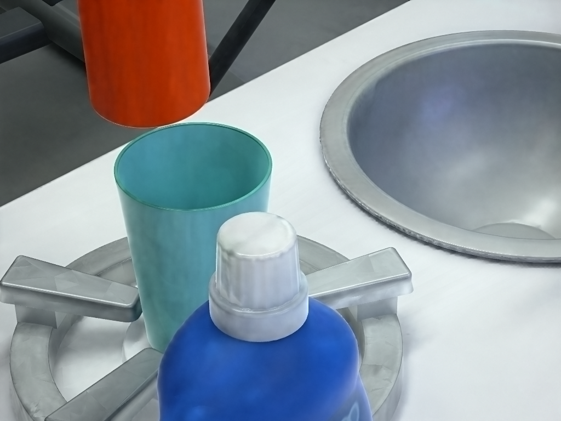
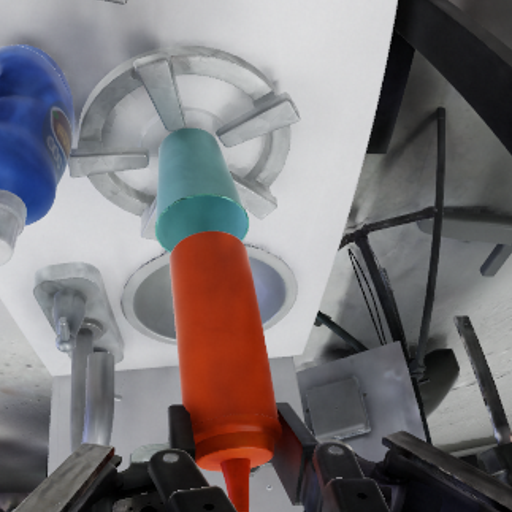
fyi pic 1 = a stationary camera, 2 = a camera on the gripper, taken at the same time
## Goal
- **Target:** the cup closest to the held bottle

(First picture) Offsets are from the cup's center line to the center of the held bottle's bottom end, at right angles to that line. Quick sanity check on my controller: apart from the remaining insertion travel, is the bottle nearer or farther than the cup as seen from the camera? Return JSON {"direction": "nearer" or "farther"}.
{"direction": "nearer"}
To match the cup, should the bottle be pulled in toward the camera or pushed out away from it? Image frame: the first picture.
Pushed out
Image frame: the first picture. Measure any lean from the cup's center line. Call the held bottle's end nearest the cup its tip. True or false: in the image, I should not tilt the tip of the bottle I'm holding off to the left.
False
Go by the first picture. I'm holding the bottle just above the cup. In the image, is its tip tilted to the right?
Yes
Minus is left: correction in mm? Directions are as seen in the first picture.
11.3 mm
